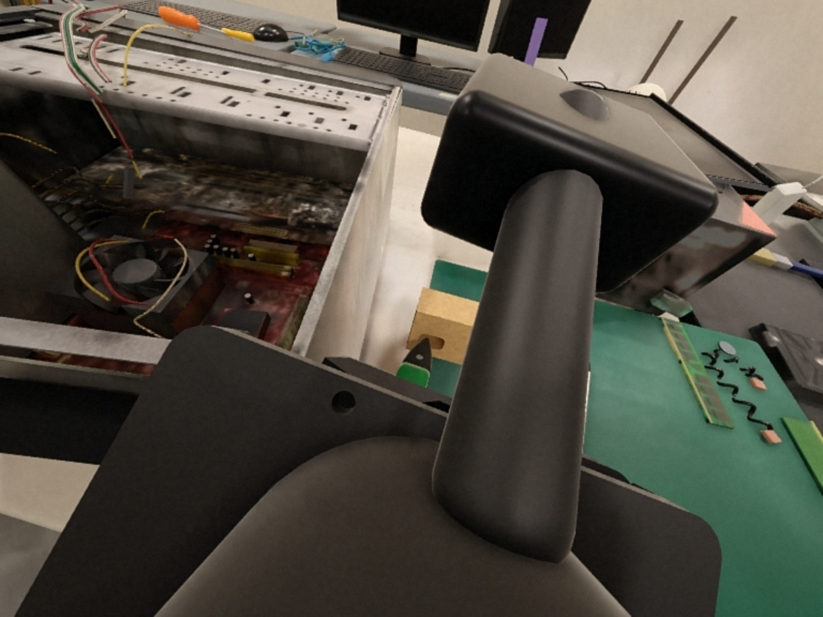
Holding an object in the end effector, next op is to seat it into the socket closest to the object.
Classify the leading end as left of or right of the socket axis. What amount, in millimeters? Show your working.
Leading end at (427, 338), socket at (431, 342)
Gap along the axis ≈ 6.6 mm
Pushed straight in, it lands at (428, 333)
Its miss has a component of 4.4 px left
Scale that way ≈ 1.2 px/mm
Offset = 4.4 / 1.2 = 3.7 mm
So: 3.7 mm left
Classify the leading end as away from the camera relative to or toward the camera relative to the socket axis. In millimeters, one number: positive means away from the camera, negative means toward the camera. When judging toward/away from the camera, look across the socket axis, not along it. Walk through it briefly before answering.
Leading end at (427, 338), socket at (431, 342)
Gap along the axis ≈ 6.6 mm
Pushed straight in, it lands at (428, 333)
Its miss has a component of 7.4 px toward the camera
Scale that way ≈ 0.95 px/mm
Offset = 7.4 / 0.95 = 7.8 mm
So: -7.8
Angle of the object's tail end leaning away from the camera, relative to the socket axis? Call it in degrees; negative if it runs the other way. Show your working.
If it were straight, the object would be seen about 39° from end-on
It's seen about 39° from end-on
Its tail end leans 39 - 39 = 0°
So: 0
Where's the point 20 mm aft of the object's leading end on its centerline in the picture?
(421, 354)
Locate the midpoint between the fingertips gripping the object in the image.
(389, 434)
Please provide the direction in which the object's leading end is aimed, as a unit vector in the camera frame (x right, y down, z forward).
[0.27, -0.49, 0.83]
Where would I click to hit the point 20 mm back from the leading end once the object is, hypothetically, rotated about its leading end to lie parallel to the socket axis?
(424, 355)
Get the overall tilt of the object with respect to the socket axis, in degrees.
7
